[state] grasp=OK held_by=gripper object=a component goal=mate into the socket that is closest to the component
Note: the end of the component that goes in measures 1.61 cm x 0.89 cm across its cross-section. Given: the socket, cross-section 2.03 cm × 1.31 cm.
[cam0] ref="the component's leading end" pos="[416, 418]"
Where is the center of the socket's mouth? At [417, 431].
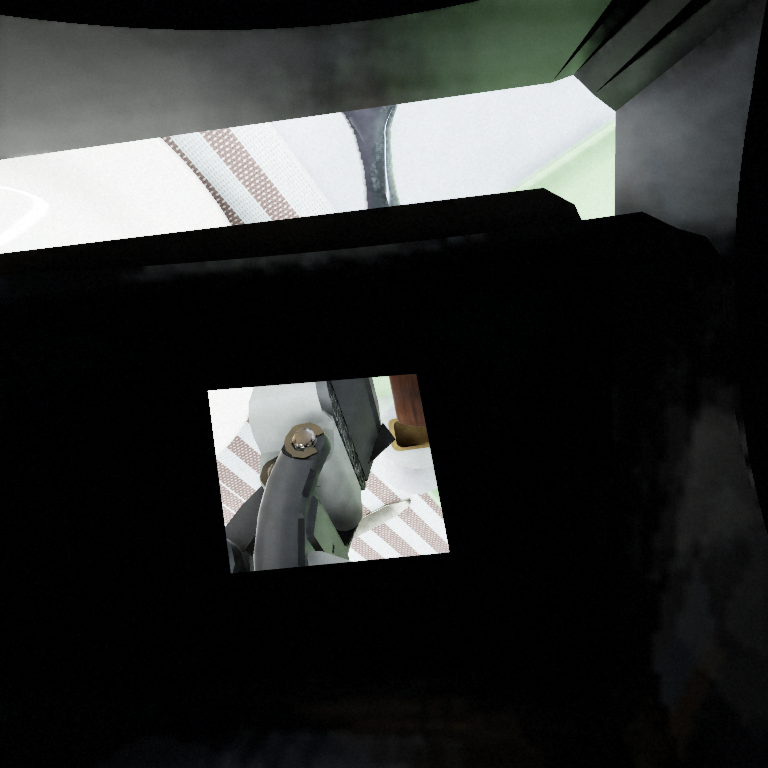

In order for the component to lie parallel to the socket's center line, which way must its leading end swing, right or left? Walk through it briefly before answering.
Leading end at [416, 418]
50 mm back along its center line: [407, 355]
If it were straight, that would be at [422, 354]
The difference has a component of 14.8 px left
At about 2.85 px/mm, that's 14.8 / 2.85 = 5.2 mm
Its back end leans asin(5.2 / 50) = 6° that way, so its leading end points right
So: Left

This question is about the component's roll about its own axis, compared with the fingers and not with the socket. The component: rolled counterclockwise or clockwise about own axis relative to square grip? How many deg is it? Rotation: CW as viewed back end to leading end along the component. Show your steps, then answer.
Across its leading end, its midline runs from [401, 416] to [432, 420]
Square in the fingers, that would run from [401, 420] to [432, 417]
So it's rolled about 14° clockwise
So: 14° clockwise

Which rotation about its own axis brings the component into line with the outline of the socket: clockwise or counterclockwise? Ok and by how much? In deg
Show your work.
Across its leading end, its midline runs from [401, 416] to [432, 420]
Matched to the socket, that would run from [401, 421] to [432, 415]
So it's rolled about 19° clockwise
So: 19° counterclockwise

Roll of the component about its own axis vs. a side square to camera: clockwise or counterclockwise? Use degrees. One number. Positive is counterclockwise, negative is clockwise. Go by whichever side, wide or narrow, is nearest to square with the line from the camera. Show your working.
Across its leading end, its midline runs from [401, 416] to [432, 420]
Square to the camera, that would run from [401, 420] to [432, 416]
So it's rolled about 17° clockwise
So: -17

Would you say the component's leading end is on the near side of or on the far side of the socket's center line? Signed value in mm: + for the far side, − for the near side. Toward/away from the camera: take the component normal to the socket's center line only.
2.8

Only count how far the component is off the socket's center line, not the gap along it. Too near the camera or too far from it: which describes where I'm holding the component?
Too far from it.

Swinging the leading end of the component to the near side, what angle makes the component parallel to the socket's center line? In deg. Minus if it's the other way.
1

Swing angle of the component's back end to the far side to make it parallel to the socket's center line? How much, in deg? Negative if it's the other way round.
1
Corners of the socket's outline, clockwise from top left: [393, 421], [436, 415], [442, 442], [397, 448]
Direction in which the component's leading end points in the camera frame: [0.13, 0.50, 0.86]
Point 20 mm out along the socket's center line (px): [419, 411]
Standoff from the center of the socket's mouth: 7.5 mm
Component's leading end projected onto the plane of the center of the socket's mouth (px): [416, 426]
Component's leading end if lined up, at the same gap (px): [418, 424]
